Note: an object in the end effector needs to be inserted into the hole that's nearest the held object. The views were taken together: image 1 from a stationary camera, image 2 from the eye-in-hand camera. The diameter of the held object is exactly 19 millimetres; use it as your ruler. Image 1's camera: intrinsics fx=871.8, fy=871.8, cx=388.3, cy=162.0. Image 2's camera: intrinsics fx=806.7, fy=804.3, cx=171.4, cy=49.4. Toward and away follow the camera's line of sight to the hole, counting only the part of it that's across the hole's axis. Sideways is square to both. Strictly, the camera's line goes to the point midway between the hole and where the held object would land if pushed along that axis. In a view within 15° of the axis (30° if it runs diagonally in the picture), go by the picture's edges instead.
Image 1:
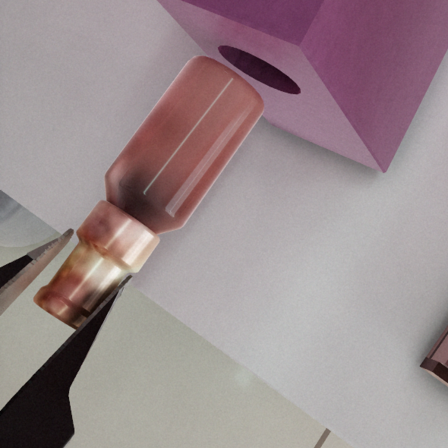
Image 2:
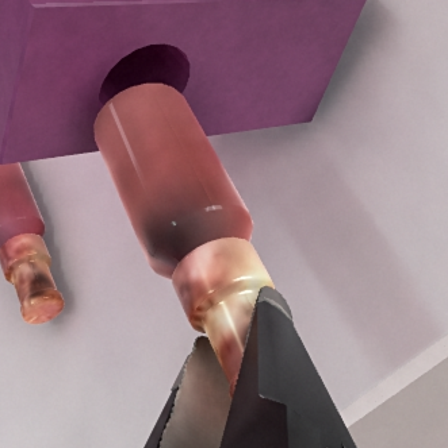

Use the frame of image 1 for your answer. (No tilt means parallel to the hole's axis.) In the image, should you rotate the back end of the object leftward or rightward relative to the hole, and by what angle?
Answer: Rightward, 6.7°
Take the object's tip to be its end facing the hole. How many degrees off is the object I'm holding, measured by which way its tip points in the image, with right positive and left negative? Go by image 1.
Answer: 6.7°
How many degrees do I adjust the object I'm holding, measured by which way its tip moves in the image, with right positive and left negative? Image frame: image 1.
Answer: -6.7°
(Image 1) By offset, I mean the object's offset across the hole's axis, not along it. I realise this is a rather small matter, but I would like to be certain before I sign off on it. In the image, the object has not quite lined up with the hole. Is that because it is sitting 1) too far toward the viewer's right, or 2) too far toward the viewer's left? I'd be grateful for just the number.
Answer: 2
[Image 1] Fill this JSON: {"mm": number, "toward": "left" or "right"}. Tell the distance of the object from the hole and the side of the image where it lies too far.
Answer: {"mm": 4.3, "toward": "left"}
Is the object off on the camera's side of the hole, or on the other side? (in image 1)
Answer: the camera's side
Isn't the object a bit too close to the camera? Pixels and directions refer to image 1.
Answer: Yes
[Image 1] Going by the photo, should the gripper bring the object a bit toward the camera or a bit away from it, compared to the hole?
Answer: A bit away from the camera, 1.7 mm.
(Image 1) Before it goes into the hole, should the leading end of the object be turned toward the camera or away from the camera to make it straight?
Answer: toward
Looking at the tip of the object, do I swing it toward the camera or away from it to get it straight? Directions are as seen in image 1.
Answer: Toward
